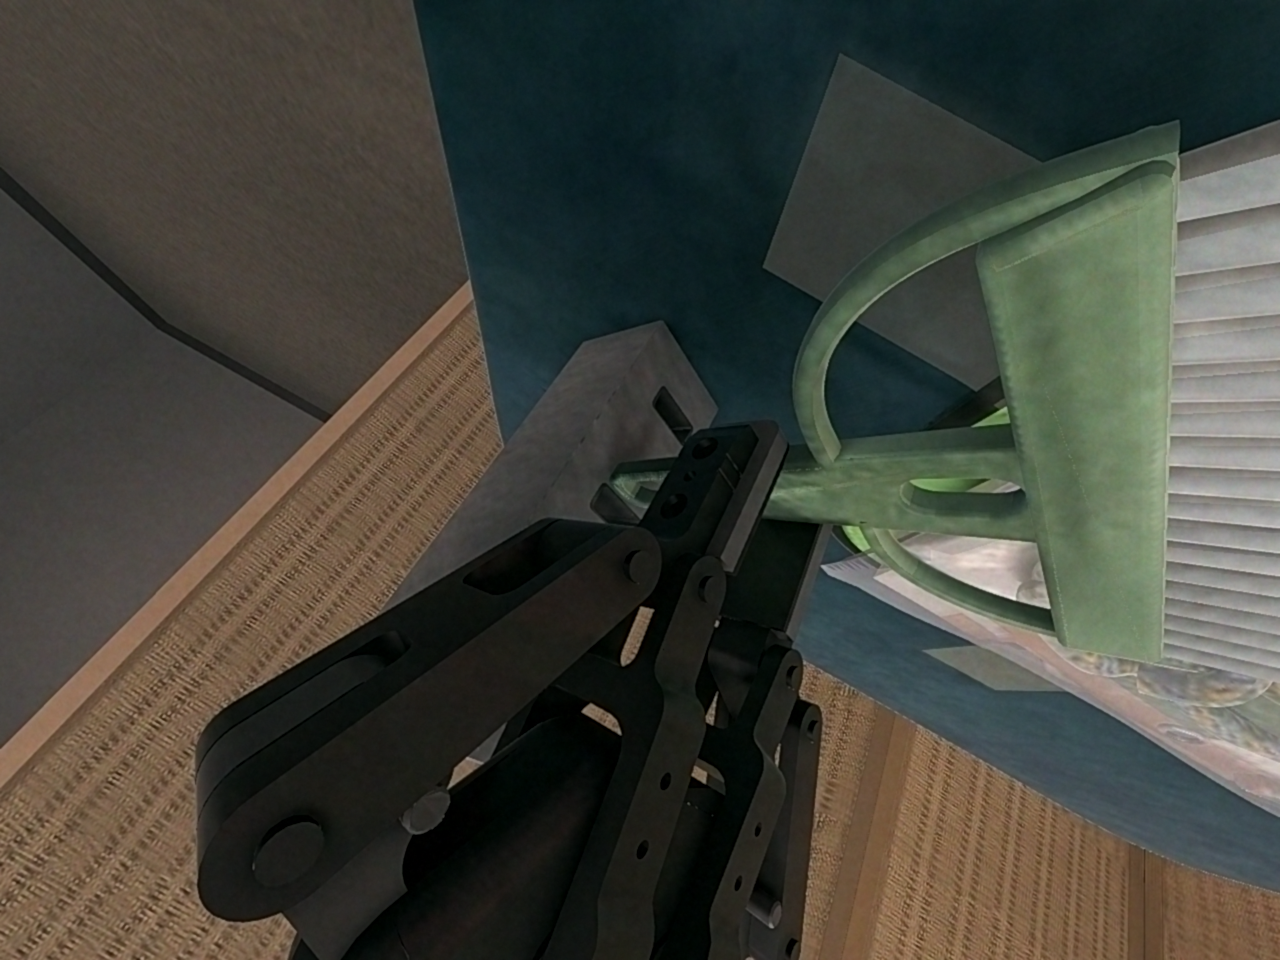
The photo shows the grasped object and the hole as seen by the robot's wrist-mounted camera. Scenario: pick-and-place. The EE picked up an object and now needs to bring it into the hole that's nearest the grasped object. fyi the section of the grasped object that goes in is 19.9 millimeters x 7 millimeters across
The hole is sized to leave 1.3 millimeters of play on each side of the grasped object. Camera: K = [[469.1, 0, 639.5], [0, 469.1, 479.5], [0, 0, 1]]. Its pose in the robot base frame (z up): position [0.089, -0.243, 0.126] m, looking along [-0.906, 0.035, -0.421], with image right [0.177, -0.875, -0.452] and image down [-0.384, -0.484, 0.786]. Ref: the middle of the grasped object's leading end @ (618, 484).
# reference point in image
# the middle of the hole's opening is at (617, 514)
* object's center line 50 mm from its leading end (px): (741, 487)
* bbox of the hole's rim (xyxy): [591, 484, 640, 543]
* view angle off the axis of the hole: 43°
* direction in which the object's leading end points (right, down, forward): [-0.70, -0.01, 0.71]
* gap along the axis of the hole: 0 mm
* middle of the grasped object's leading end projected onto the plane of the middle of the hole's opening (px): (618, 484)
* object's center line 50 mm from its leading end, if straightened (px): (742, 491)
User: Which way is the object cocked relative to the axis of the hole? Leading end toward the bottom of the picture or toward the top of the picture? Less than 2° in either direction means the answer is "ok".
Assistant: ok
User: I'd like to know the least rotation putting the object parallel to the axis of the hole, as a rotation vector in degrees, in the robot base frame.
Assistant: [0, 0, -1]
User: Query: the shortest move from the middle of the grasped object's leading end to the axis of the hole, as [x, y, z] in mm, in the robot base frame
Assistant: [-4.3, -4.9, 8.5]
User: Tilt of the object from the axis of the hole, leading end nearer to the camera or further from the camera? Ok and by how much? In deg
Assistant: further, 1°
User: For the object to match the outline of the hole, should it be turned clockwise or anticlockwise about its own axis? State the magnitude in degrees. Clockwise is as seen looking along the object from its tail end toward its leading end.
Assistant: 0°
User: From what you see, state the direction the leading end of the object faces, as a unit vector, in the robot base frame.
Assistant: [-0.77, 0.64, 0.01]
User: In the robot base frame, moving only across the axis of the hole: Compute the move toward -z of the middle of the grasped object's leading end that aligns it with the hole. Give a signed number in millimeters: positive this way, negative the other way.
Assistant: -8
